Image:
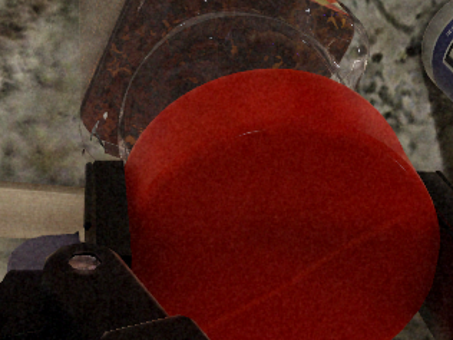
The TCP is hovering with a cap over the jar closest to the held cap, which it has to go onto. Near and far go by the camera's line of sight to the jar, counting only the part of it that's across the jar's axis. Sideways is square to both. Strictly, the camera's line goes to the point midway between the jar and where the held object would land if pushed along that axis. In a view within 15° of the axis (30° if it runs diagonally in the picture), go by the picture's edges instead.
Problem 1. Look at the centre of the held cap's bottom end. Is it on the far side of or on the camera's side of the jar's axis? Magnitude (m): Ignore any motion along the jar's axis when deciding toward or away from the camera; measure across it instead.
0.0023 m to the far side
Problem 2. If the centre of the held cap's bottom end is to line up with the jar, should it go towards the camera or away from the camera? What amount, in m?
0.0023 m towards
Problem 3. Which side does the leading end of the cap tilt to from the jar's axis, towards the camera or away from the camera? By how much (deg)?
0.7° away
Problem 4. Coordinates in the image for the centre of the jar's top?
[249, 167]
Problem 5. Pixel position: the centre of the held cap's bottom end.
[260, 198]
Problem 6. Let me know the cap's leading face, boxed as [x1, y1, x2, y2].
[118, 66, 405, 313]
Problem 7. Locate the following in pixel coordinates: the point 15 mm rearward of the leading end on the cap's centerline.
[273, 243]
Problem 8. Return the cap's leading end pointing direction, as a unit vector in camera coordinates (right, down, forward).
[0.01, -0.43, 0.90]
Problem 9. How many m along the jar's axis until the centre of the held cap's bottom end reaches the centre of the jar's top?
0.0084 m
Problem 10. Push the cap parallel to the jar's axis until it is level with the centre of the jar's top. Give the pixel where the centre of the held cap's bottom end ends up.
[253, 176]
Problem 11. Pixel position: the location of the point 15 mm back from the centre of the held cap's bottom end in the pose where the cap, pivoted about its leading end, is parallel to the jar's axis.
[276, 243]
